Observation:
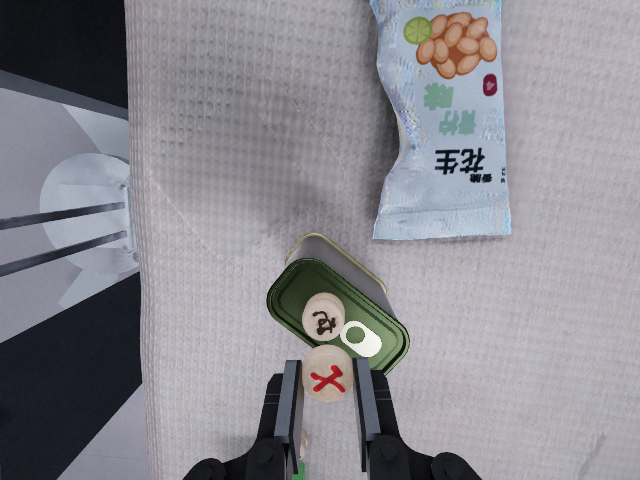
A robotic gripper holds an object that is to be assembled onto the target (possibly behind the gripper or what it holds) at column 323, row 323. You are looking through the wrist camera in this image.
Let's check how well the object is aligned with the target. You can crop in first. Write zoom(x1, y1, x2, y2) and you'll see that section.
zoom(240, 280, 390, 430)
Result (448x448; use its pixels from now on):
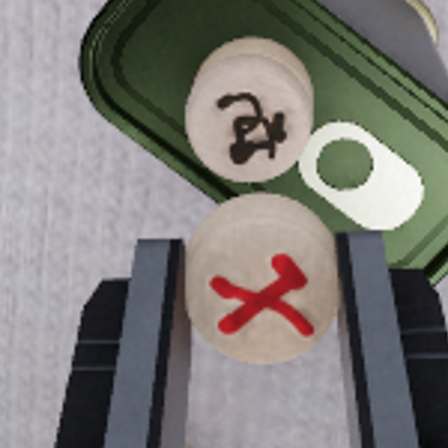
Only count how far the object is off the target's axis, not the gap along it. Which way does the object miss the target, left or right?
right
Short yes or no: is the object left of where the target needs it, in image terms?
No
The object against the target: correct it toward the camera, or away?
toward the camera
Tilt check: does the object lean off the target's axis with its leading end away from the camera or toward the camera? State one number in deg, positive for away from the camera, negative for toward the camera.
+4
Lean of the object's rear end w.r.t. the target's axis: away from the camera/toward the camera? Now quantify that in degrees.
toward, 4 degrees
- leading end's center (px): (262, 260)
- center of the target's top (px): (248, 129)
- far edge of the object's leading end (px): (260, 329)
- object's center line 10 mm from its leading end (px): (261, 294)
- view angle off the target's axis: 26 degrees
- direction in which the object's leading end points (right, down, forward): [0.03, -0.13, 0.99]
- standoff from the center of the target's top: 33.9 mm
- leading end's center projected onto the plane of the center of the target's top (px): (263, 157)
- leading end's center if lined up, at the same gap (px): (244, 226)
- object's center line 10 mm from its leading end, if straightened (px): (261, 299)
